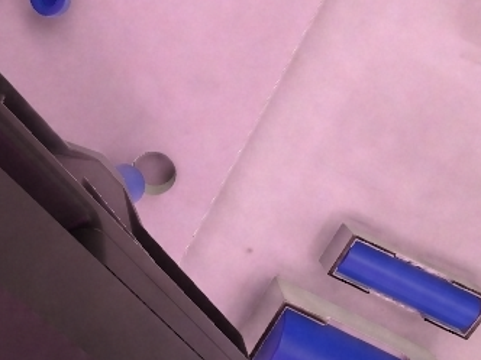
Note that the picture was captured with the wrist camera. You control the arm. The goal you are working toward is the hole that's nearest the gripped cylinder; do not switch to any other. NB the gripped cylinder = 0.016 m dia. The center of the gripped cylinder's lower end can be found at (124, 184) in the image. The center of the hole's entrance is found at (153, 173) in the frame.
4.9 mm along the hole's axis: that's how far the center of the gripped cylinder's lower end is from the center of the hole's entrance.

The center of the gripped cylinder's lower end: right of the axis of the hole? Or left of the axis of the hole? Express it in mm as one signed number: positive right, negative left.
-10.2
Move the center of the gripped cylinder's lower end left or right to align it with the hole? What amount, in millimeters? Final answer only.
10.2 mm right
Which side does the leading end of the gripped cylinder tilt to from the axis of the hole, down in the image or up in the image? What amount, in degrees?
Can't tell exactly from this view: probably between 4° down and 37° down. I'd look again from closer, or from another side.
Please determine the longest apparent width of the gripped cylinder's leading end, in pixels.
42
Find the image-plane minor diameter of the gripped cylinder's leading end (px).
40
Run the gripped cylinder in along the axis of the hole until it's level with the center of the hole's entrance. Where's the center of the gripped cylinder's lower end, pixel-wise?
(126, 181)
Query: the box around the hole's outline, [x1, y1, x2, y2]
[131, 152, 175, 194]
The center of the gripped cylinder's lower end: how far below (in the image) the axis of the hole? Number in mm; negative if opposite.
3.5
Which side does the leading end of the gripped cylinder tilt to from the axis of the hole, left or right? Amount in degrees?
Unclear from this view: somewhere between 18° left and 16° right. A closer look or another angle would help.
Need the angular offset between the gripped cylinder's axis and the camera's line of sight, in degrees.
17
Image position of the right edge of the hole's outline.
(175, 174)
